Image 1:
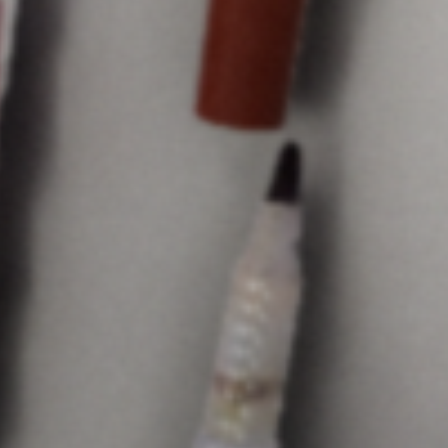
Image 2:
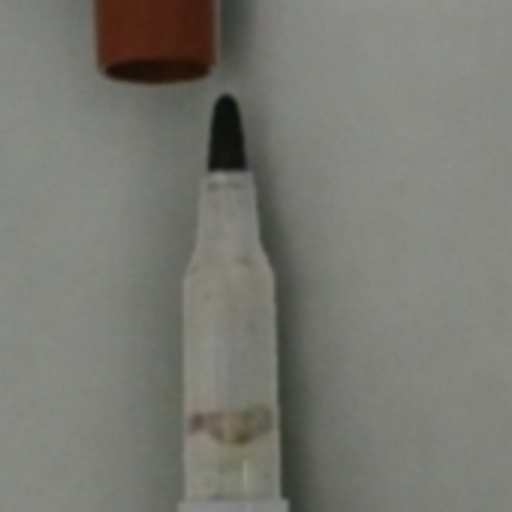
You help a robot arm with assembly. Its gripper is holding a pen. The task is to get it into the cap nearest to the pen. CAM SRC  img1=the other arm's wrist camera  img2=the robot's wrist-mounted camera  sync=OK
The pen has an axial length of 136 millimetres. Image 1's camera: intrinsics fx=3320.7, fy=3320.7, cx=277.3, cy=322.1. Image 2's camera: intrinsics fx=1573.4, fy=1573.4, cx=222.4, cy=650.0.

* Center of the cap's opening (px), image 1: [239, 120]
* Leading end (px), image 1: [293, 141]
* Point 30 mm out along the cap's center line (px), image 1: [204, 361]
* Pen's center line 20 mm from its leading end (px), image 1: [262, 305]
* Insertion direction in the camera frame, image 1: [0.14, -0.95, -0.27]
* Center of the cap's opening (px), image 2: [157, 71]
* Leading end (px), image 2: [225, 95]
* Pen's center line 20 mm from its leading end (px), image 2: [229, 319]
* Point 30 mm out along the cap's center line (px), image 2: [166, 414]
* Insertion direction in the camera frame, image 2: [-0.02, -0.99, -0.14]
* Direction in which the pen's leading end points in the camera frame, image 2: [-0.02, -1.00, -0.07]
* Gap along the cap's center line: 1.6 mm
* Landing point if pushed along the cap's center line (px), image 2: [225, 77]
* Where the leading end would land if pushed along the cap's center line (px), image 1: [295, 128]

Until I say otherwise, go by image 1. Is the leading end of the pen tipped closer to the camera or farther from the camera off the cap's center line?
Farther

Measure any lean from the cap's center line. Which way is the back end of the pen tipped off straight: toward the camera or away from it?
The back end is tipped toward the camera.

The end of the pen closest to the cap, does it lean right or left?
It leans right.

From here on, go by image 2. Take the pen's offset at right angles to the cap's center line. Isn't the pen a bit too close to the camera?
No
